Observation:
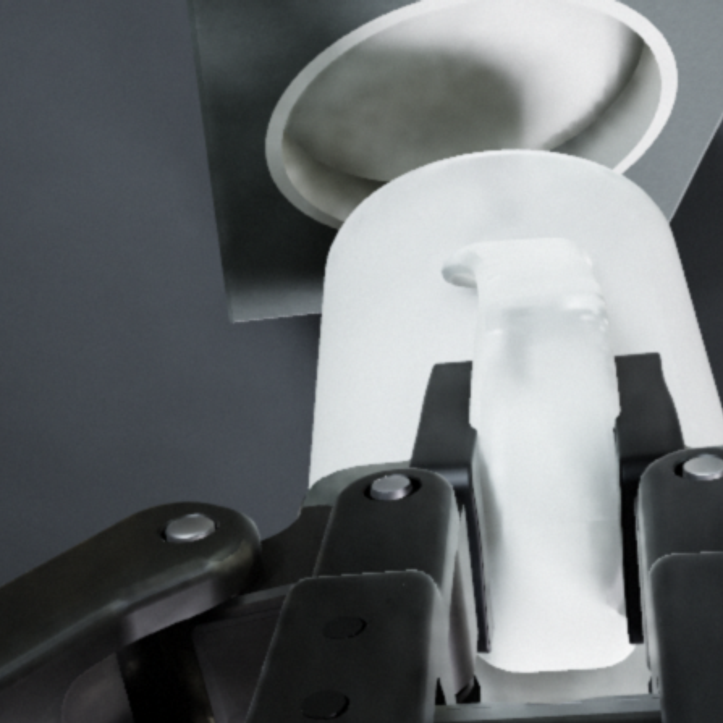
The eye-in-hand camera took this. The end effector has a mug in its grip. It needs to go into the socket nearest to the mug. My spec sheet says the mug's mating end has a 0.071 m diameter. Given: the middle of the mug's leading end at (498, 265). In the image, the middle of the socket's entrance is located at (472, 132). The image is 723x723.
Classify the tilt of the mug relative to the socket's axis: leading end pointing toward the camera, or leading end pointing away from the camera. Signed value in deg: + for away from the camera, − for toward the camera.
11
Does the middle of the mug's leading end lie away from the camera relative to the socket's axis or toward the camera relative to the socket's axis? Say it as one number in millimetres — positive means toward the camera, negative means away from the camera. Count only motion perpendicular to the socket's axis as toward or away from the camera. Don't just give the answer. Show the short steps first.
Leading end at (498, 265), socket at (472, 132)
Gap along the axis ≈ 17.7 mm
Pushed straight in, it lands at (482, 191)
Its miss has a component of 59.3 px away from the camera
Scale that way ≈ 2.76 px/mm
Offset = 59.3 / 2.76 = 21.5 mm
Final answer: -21.5
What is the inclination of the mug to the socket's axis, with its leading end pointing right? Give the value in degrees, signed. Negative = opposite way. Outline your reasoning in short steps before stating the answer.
Leading end at (498, 265)
50 mm back along its center line: (519, 483)
If it were straight, that would be at (550, 498)
The difference has a component of 27.2 px left
At about 5.49 px/mm, that's 27.2 / 5.49 = 5.0 mm
Its tail end leans asin(5.0 / 50) = 6° that way, so its leading end points right
Final answer: 6
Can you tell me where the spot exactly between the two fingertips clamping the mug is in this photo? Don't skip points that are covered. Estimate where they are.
(552, 431)
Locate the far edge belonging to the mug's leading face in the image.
(516, 358)
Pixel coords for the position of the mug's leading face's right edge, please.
(669, 239)
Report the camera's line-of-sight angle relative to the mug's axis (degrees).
52 deg
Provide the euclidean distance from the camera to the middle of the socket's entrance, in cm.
23.5 cm
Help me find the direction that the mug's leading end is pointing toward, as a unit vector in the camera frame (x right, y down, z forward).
[-0.04, -0.84, 0.54]
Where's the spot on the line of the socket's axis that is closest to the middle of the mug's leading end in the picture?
(490, 211)
